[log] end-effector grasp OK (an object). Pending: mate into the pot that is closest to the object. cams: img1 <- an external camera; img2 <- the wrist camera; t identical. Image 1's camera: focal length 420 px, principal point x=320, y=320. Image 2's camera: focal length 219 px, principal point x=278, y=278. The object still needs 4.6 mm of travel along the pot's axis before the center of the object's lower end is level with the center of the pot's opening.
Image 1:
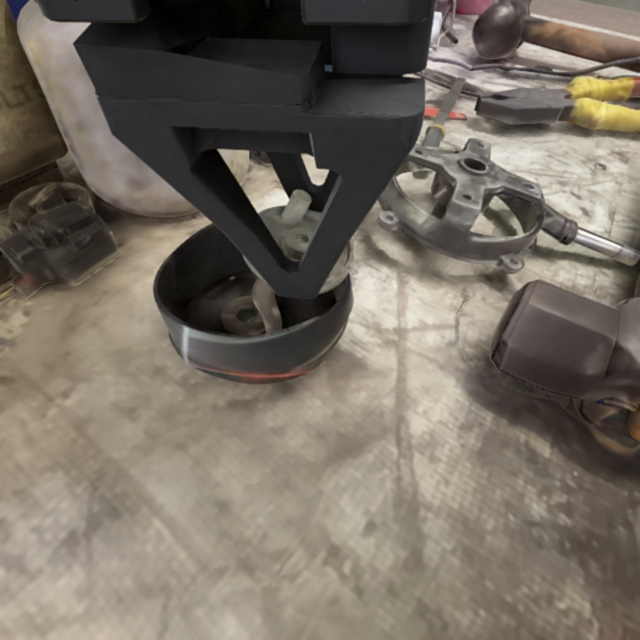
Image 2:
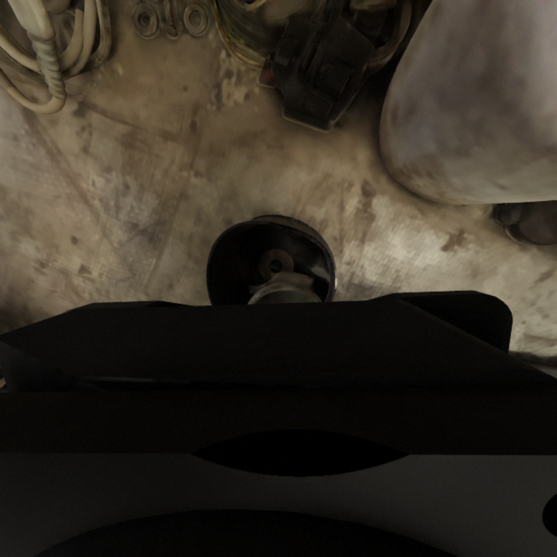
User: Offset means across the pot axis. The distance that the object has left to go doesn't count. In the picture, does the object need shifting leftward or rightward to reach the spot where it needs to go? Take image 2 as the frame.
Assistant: It needs shifting leftward.
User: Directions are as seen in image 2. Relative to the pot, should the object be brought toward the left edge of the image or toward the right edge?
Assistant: It should be brought toward the left edge.
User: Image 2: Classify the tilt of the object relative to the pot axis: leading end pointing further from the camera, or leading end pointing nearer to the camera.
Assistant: Nearer
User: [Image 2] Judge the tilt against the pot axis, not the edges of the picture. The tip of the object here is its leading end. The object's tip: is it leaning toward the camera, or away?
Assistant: toward
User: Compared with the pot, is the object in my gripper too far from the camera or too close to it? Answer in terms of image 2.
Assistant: It's too far from the camera.
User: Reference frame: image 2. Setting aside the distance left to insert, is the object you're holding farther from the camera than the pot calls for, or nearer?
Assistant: Farther
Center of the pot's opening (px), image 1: x=254, y=271
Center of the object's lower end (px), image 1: x=298, y=253
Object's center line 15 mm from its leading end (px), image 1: x=304, y=223
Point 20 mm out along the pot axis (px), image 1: x=249, y=229
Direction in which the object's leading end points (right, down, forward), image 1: [-0.20, 0.60, 0.77]
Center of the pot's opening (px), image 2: x=267, y=289
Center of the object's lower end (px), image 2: x=285, y=319
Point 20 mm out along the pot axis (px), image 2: x=263, y=301
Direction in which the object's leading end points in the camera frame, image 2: [0.06, -0.39, 0.92]
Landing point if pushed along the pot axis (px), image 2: x=285, y=315
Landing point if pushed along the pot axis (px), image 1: x=298, y=262
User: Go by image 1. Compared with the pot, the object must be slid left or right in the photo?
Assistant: Left
